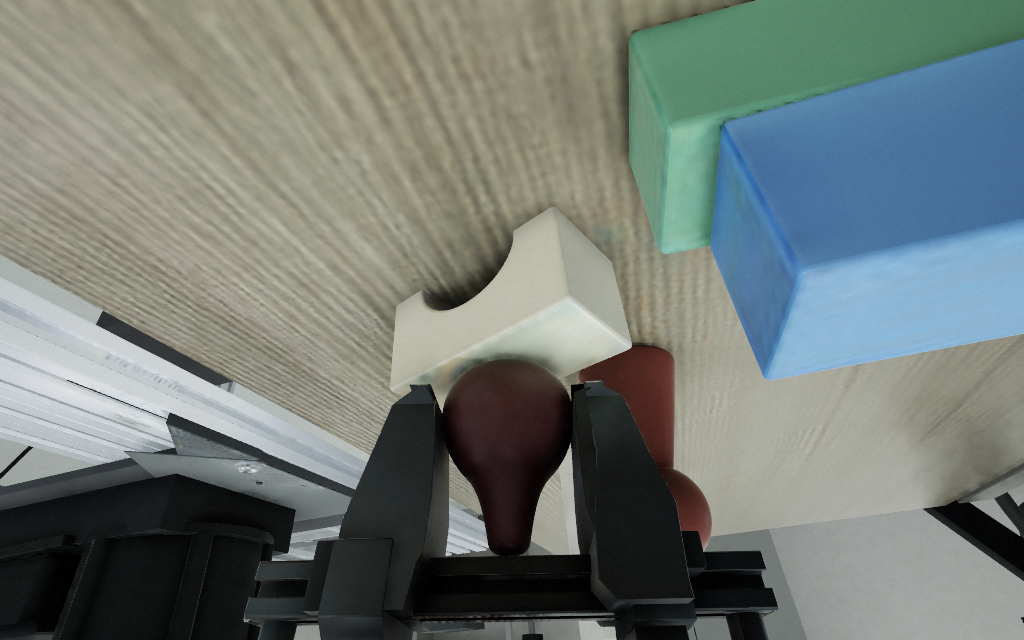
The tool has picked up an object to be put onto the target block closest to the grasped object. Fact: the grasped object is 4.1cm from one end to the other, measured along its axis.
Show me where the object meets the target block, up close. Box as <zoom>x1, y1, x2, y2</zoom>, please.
<zoom>310, 110, 780, 580</zoom>
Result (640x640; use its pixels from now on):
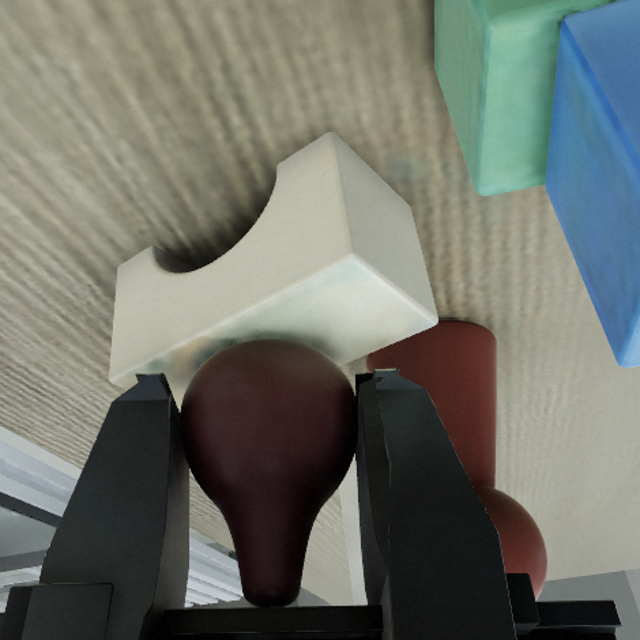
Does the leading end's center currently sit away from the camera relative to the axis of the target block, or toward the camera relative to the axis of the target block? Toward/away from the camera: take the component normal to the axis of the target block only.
Away
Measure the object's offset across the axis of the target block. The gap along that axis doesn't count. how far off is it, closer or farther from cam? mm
farther, 3.1 mm
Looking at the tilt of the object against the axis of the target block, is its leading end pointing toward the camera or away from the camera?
Away
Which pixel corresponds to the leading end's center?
(269, 381)
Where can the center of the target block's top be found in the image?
(267, 355)
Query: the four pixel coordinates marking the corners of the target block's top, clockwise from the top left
(105, 384), (354, 256), (442, 325), (209, 423)
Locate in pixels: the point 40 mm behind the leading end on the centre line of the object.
(271, 601)
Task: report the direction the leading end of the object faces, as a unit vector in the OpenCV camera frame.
[-0.01, -0.75, 0.66]
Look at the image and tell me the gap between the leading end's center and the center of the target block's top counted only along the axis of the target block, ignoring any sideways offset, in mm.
3.9 mm
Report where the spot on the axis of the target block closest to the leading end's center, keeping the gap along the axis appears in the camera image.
(268, 373)
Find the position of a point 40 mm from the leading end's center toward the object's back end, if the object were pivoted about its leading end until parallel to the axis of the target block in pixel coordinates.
(285, 607)
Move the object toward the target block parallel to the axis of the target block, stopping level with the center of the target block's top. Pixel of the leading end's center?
(267, 363)
